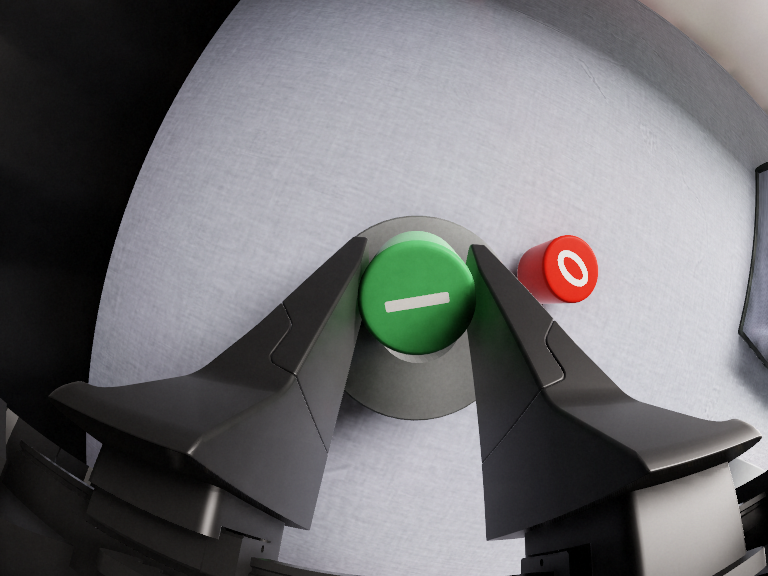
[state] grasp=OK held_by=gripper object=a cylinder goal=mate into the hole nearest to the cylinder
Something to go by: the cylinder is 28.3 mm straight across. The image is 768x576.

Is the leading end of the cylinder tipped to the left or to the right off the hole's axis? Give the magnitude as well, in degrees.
Right, 5.0 degrees
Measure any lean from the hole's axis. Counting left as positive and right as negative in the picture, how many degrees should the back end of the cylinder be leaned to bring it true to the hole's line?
-5.0°
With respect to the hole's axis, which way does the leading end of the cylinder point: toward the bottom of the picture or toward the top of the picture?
Up
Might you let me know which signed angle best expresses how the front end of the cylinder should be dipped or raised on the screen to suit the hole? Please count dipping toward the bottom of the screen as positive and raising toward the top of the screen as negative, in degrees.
+17.1°
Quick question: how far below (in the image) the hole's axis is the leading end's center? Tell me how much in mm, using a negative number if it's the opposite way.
-14.1
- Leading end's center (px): (416, 275)
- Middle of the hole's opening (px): (419, 319)
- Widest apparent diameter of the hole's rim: 88 px
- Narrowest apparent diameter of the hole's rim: 87 px
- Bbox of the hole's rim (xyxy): [375, 275, 462, 362]
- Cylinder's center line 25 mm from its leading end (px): (416, 297)
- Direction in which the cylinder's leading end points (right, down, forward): [0.08, -0.25, 0.97]
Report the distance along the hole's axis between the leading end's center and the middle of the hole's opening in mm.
Hard to tell when looking along the axis: about 0 to 13 mm. A side view would help.
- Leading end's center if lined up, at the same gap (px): (421, 320)
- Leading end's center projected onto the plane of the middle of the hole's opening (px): (414, 277)
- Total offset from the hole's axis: 14.2 mm
